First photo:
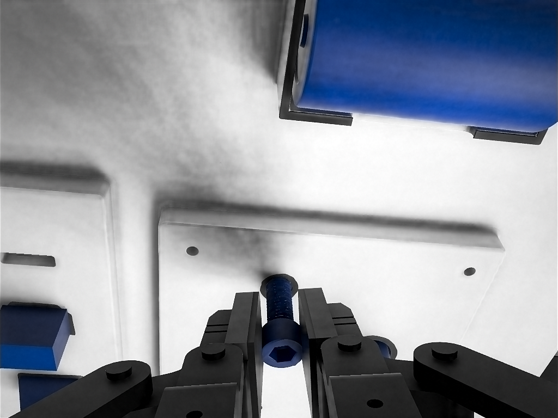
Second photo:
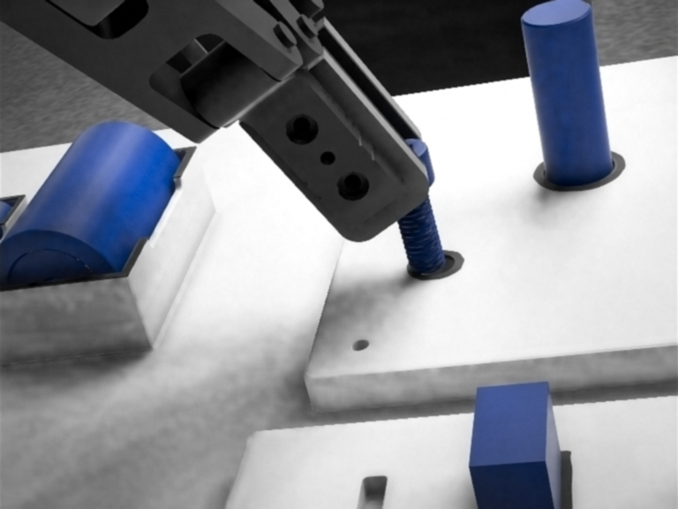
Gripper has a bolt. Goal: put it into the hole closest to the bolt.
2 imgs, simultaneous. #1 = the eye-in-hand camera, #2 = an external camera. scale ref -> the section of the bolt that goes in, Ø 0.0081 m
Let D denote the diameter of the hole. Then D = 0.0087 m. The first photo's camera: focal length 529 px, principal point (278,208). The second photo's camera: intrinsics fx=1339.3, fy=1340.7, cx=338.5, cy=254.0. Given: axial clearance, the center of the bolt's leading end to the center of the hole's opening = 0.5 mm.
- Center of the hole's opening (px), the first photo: (279,288)
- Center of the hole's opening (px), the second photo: (435,264)
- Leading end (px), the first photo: (278,285)
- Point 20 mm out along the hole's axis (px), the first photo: (281,335)
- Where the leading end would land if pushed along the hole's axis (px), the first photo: (278,284)
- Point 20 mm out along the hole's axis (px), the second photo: (418,186)
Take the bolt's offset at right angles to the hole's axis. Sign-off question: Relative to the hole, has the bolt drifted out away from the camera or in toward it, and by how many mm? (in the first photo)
In toward the camera, 1.6 mm
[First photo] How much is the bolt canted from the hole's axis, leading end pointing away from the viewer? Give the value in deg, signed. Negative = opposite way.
2
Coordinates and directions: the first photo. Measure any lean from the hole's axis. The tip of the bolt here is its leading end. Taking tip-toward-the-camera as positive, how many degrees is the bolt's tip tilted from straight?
-2 degrees
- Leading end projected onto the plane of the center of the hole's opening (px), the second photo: (428,266)
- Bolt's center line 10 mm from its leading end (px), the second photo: (417,226)
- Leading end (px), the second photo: (427,265)
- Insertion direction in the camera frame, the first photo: [-0.03, -0.60, 0.80]
